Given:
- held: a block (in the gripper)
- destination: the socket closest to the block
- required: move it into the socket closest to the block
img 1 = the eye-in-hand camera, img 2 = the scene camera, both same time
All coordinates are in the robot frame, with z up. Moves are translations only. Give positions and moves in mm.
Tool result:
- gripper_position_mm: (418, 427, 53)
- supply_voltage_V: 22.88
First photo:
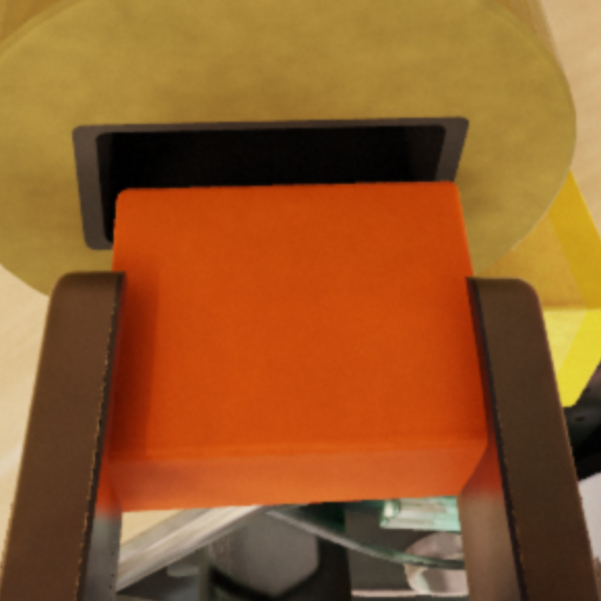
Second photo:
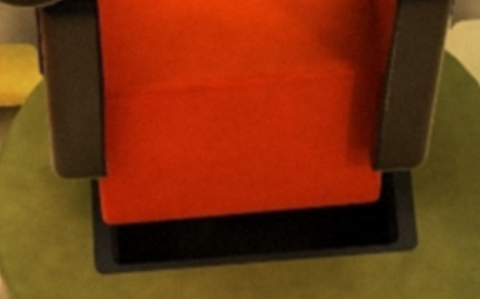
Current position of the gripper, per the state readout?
(418, 427, 53)

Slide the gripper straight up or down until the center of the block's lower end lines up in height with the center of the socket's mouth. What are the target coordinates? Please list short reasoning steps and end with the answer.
Now at (418, 427, 53)
Move by (0, 0, -5)
x: 418 + 0 = 418
y: 427 + 0 = 427
z: 53 - 5 = 48
Answer: (418, 427, 48)
